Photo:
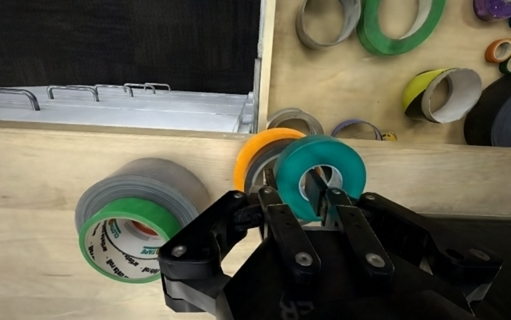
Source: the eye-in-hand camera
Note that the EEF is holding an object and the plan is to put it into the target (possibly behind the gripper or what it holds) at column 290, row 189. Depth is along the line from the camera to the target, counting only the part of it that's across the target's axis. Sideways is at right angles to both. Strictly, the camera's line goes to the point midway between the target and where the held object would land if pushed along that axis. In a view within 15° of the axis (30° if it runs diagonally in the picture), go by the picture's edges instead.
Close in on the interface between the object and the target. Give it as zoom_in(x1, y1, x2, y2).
zoom_in(220, 60, 430, 270)
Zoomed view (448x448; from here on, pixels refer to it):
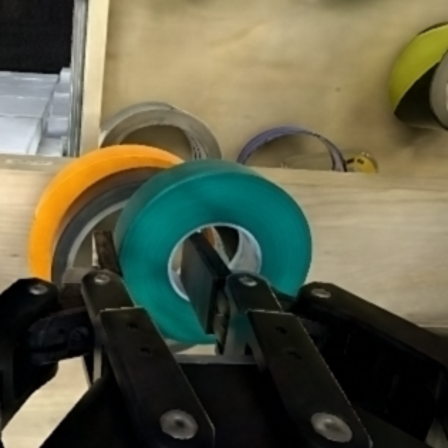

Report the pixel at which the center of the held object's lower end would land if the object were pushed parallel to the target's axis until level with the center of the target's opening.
(190, 228)

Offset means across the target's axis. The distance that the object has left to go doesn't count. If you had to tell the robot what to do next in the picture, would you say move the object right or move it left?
I'd say move it left.

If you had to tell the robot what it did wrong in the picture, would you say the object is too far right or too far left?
I'd say it's too far right.

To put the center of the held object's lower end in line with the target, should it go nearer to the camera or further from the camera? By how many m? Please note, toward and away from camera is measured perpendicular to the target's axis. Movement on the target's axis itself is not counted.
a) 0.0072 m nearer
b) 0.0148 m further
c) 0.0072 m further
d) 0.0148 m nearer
b

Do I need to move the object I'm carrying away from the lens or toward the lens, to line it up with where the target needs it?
I need to move it away from the lens.

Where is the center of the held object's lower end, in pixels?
(199, 243)

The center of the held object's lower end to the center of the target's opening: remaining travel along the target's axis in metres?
0.0159 m

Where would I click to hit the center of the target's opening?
(150, 276)

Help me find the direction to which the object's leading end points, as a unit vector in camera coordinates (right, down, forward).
[-0.01, -0.36, 0.93]

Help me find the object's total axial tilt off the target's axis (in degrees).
1°
